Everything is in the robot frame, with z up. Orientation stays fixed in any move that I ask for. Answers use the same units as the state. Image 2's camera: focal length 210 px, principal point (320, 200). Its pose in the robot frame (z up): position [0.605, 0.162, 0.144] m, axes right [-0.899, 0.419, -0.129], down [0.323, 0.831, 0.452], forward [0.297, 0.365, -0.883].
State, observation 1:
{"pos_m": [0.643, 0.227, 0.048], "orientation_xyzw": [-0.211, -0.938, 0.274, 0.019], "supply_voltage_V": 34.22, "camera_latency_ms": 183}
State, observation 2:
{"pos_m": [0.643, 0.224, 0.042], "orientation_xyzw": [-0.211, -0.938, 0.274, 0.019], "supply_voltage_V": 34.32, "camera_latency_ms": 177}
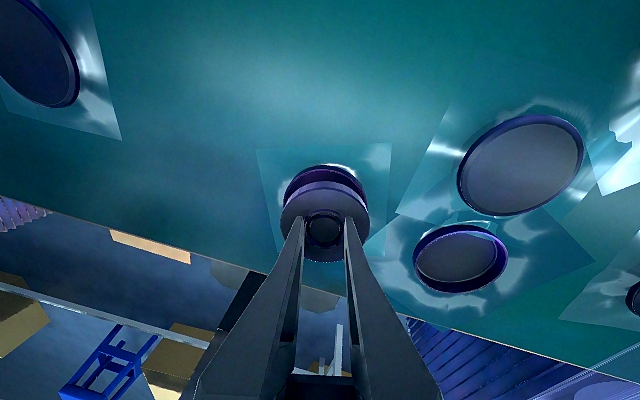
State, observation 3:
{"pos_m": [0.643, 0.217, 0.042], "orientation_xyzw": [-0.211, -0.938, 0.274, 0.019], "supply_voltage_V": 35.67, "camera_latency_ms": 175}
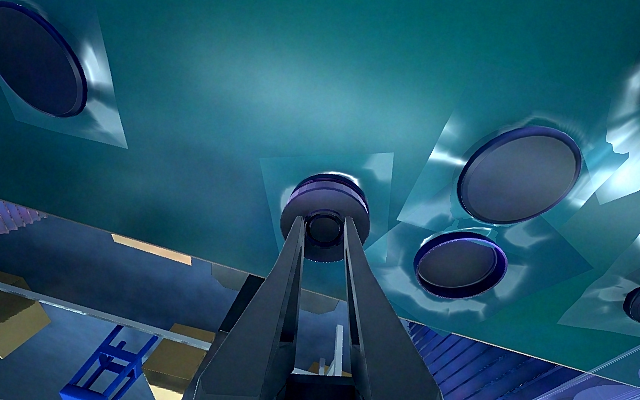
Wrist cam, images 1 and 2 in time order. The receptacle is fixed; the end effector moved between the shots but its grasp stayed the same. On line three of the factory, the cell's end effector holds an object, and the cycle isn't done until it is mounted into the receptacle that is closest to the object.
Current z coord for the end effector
0.042
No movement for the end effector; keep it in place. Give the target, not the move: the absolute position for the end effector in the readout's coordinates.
[0.643, 0.217, 0.042]
